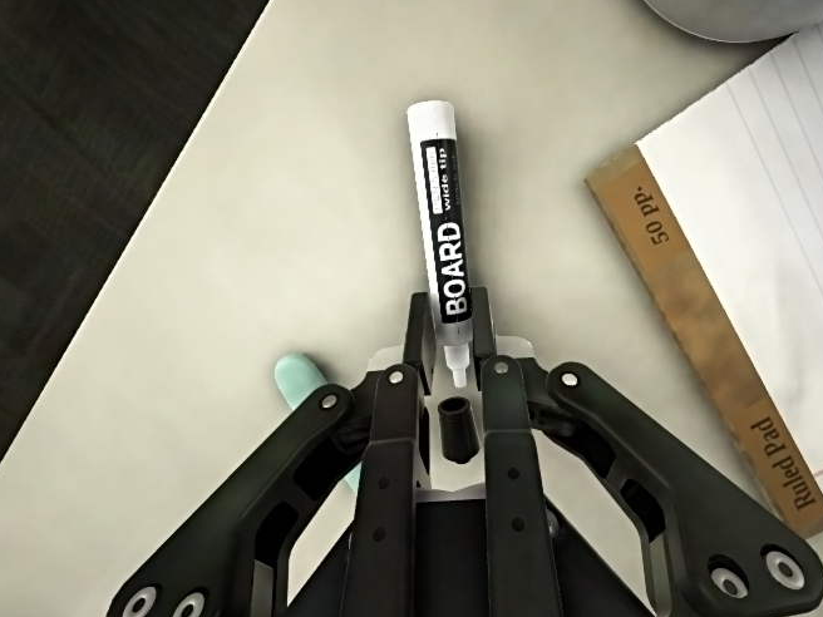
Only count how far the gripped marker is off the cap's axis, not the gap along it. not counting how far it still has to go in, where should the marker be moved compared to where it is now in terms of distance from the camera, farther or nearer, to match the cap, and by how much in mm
nearer, 3.1 mm
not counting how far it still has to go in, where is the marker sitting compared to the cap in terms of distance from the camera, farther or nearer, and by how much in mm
farther, 3.1 mm
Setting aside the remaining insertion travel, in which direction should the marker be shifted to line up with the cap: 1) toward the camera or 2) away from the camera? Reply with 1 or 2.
1
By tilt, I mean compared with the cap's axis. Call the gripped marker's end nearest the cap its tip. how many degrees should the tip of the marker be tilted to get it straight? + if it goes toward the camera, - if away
+5°
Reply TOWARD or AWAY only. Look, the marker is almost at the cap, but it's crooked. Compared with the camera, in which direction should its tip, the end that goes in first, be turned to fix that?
TOWARD
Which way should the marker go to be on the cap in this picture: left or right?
left
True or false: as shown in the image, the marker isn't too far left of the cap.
True
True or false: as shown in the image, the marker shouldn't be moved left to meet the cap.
False
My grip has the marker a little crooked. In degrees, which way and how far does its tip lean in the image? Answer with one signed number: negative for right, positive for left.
3°
